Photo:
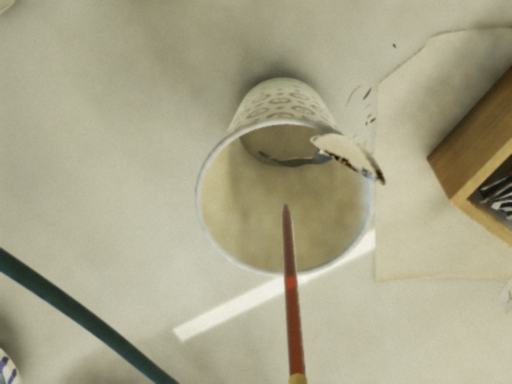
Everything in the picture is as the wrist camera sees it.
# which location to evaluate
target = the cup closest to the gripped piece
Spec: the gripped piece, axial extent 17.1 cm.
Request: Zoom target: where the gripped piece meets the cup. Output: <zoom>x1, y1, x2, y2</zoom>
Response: <zoom>160, 40, 470, 350</zoom>
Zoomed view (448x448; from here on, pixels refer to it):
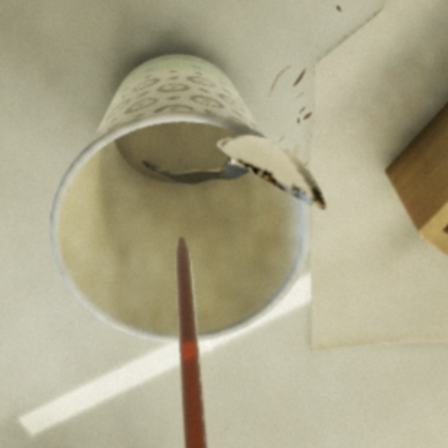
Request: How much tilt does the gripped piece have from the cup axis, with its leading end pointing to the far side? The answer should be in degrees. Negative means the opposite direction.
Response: 4
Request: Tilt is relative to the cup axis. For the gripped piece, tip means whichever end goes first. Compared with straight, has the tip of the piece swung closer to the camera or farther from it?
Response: farther
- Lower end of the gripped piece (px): (181, 239)
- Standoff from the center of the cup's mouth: 2 mm
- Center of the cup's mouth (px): (180, 236)
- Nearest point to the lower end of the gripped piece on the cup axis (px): (180, 239)
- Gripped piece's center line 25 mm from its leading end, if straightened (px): (182, 277)
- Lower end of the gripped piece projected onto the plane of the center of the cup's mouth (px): (181, 236)
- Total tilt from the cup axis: 4°
